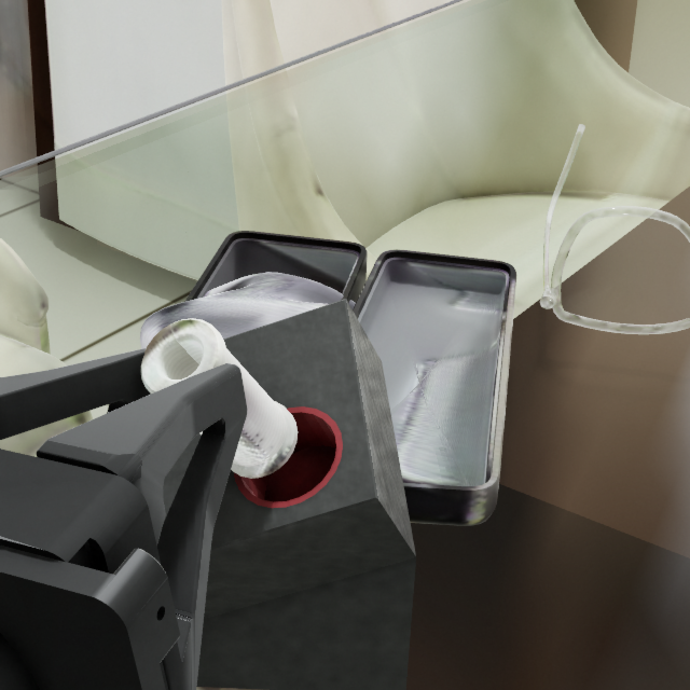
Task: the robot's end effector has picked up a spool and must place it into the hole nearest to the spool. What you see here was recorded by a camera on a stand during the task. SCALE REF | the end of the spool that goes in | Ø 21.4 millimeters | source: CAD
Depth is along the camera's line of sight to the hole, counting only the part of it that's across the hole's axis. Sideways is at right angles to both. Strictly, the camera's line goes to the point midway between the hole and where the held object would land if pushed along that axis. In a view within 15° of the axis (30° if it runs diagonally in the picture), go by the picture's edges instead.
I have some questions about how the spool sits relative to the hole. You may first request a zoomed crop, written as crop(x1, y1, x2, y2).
crop(160, 260, 440, 540)
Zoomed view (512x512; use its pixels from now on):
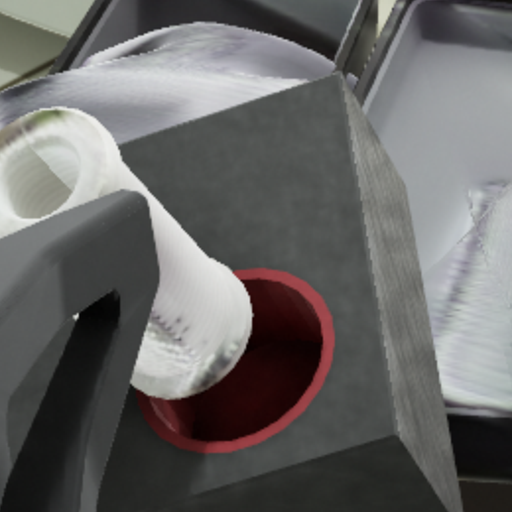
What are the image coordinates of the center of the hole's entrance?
(233, 358)
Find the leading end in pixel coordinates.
(185, 332)
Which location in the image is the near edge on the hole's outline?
(278, 419)
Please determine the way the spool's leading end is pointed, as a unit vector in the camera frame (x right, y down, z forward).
[0.35, 0.45, 0.82]
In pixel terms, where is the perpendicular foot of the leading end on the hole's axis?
(225, 347)
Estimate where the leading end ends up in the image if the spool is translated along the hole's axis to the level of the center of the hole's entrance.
(194, 343)
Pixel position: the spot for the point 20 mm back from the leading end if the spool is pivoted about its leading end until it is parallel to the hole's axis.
(130, 257)
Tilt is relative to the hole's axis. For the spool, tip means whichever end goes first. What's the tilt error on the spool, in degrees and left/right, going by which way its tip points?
5° right
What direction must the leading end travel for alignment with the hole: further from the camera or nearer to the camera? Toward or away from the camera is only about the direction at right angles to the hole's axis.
nearer
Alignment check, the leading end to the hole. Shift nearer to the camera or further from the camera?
nearer
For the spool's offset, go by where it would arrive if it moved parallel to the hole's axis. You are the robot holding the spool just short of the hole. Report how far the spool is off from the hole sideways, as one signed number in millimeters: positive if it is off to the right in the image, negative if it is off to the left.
-3 mm
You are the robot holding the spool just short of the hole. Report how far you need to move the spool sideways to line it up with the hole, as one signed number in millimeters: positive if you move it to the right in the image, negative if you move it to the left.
+3 mm
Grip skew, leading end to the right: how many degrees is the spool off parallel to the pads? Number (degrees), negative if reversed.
3
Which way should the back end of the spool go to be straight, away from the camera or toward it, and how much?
Away from the camera, 6 degrees.
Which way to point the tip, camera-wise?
Toward the camera.
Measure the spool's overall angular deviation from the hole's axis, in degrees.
8
